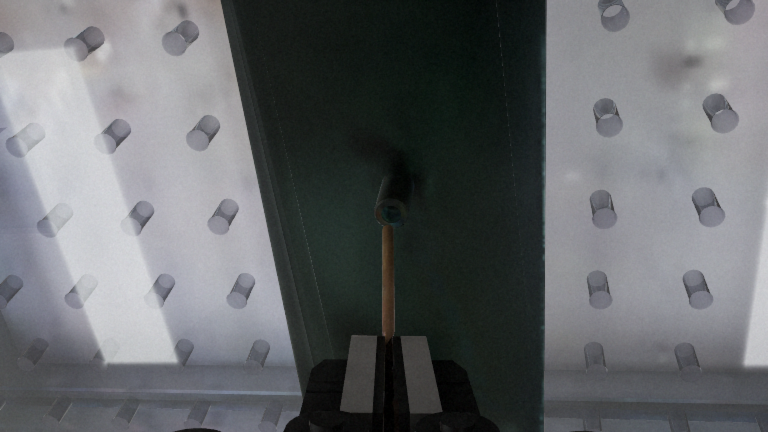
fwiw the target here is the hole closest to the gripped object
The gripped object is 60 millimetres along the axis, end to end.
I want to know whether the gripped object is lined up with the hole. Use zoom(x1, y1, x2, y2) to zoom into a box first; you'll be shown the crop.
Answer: zoom(320, 150, 470, 300)
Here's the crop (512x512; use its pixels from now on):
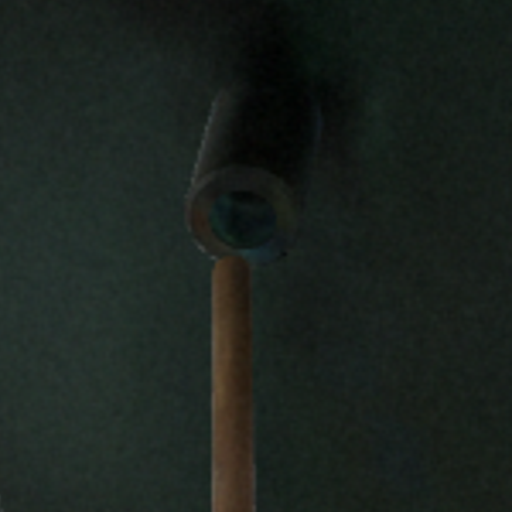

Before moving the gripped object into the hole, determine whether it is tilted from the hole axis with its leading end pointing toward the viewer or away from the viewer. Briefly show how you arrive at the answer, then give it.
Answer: Leading end at (232, 267)
10 mm back along its center line: (232, 385)
If it were straight, that would be at (212, 352)
The difference has a component of 31.3 px away from the viewer
At about 13.28 px/mm, that's 31.3 / 13.28 = 2.4 mm
Its rear end leans asin(2.4 / 10) = 14° that way, so its leading end points toward the viewer
Final answer: toward

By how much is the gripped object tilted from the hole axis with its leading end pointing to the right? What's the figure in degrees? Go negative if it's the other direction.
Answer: -10
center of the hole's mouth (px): (242, 220)
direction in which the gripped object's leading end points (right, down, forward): [0.00, -0.73, 0.69]
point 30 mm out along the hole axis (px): (178, 489)
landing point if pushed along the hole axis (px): (244, 218)
